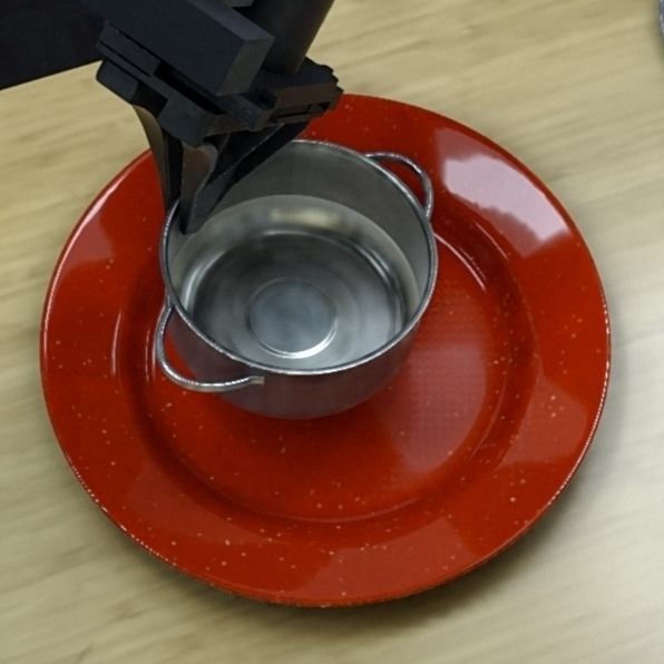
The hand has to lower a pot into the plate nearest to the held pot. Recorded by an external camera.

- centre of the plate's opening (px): [327, 334]
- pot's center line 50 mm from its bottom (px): [298, 259]
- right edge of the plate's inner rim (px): [598, 332]
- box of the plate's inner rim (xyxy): [52, 99, 597, 591]
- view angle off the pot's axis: 31°
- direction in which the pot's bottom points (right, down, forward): [-0.15, 0.54, 0.83]
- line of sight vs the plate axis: 26°
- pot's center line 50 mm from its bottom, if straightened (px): [290, 267]
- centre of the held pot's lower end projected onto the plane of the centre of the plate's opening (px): [291, 322]
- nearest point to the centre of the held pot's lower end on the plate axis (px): [327, 329]
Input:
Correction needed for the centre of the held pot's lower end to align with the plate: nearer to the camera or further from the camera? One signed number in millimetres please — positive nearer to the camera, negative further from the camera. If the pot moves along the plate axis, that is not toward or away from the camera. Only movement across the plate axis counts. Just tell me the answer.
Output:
6.0
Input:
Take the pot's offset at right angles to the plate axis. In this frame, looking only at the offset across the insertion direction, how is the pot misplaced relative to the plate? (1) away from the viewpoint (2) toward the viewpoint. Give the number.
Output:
1
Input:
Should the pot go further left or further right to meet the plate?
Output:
right
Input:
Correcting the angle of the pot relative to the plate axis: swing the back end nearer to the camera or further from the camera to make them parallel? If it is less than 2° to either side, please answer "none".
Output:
nearer
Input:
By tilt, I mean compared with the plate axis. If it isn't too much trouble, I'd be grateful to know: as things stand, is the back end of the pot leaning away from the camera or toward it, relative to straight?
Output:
Away
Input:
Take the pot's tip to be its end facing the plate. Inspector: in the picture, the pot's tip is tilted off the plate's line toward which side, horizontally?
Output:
Left
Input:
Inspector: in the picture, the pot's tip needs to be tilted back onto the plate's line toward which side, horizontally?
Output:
Right
